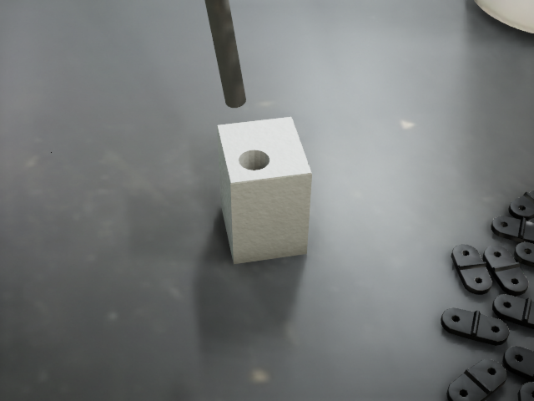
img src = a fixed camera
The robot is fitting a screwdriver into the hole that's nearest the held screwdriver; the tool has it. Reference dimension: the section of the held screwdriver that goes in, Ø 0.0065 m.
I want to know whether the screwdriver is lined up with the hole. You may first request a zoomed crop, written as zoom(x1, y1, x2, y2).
zoom(160, 10, 360, 210)
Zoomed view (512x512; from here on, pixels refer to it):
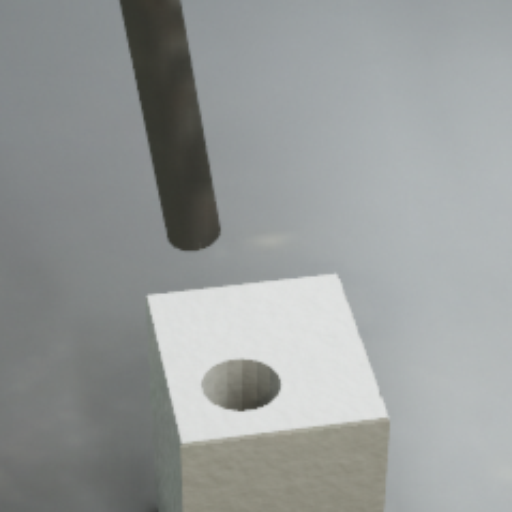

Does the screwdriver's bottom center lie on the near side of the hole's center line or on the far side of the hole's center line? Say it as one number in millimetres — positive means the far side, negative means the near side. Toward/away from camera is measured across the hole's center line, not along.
-3.5

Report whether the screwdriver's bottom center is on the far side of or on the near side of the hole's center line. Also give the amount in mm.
near side, 3.5 mm

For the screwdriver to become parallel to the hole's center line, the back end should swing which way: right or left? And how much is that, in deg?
right, 7°

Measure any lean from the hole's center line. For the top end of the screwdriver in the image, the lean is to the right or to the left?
left

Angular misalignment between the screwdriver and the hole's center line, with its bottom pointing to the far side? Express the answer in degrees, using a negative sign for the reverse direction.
+3

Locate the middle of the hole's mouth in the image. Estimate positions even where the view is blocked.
(241, 384)

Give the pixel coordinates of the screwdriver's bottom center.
(194, 236)

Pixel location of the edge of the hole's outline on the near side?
(242, 411)

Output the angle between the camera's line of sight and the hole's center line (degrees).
49°

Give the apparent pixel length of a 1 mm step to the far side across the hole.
4.9

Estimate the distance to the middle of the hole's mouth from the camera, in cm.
25.0 cm

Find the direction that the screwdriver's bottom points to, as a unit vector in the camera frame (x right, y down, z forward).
[0.11, 0.67, 0.73]

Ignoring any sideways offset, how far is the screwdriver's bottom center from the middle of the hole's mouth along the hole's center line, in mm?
26.8 mm

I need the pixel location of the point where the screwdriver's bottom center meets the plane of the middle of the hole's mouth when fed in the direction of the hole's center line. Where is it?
(199, 402)

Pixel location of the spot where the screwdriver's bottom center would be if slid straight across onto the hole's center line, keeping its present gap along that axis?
(240, 219)
